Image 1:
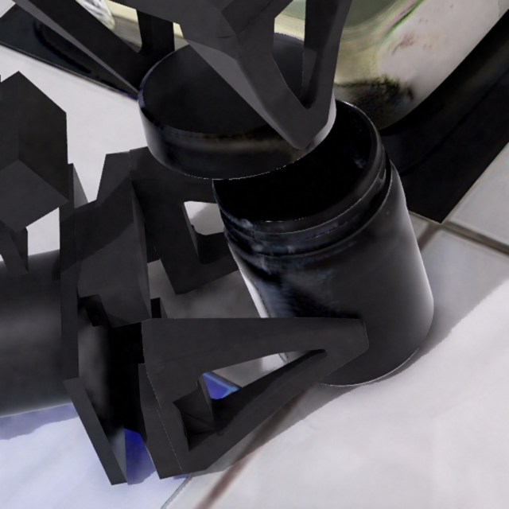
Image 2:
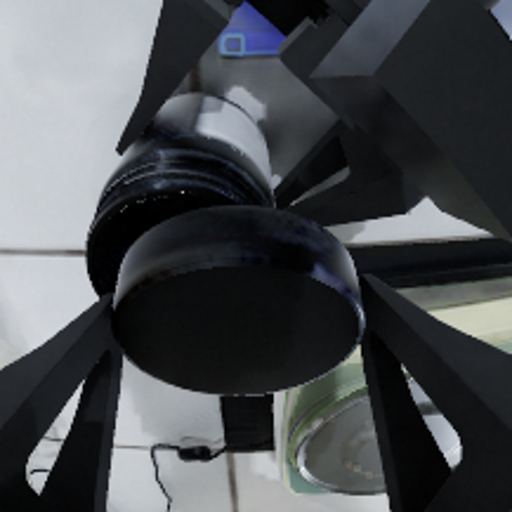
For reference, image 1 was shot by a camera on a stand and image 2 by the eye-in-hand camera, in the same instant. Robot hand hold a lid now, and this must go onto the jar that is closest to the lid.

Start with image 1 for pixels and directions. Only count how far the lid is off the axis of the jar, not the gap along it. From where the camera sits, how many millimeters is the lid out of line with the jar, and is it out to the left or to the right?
12 mm, to the left
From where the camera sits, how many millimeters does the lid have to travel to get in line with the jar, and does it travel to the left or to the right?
12 mm, to the right
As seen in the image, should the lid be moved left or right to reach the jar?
Right
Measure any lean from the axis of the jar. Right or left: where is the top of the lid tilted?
right
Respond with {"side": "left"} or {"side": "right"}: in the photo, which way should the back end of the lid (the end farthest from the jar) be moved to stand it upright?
{"side": "left"}
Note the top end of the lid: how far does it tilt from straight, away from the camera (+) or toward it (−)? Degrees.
7.8°
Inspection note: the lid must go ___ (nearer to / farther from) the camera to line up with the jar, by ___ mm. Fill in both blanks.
Nearer to, 13 mm
